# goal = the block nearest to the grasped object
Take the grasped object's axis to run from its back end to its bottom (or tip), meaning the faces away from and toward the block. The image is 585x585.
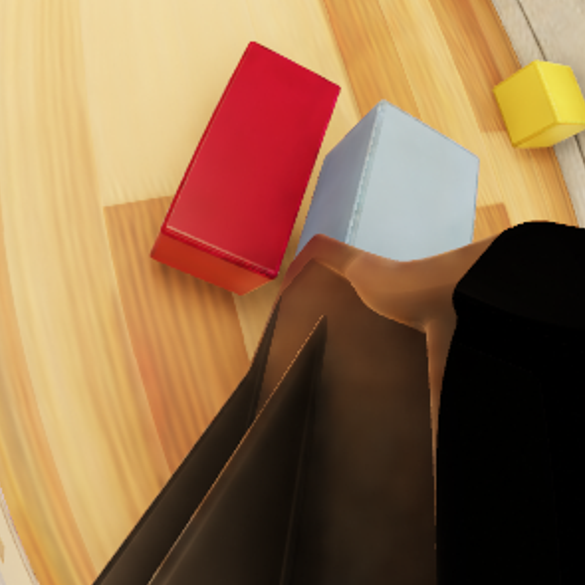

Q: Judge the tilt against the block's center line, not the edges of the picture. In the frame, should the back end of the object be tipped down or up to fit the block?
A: down

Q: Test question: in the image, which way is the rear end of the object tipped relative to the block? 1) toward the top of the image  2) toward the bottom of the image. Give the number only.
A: 1

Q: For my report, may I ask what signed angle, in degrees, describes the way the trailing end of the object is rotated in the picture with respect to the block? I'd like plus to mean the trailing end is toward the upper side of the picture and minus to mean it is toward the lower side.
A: +5°

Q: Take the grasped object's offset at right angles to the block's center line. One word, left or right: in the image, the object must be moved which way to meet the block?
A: left

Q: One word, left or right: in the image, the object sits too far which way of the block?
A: right

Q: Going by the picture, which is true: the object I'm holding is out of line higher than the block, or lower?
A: lower

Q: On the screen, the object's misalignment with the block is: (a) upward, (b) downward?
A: (b) downward
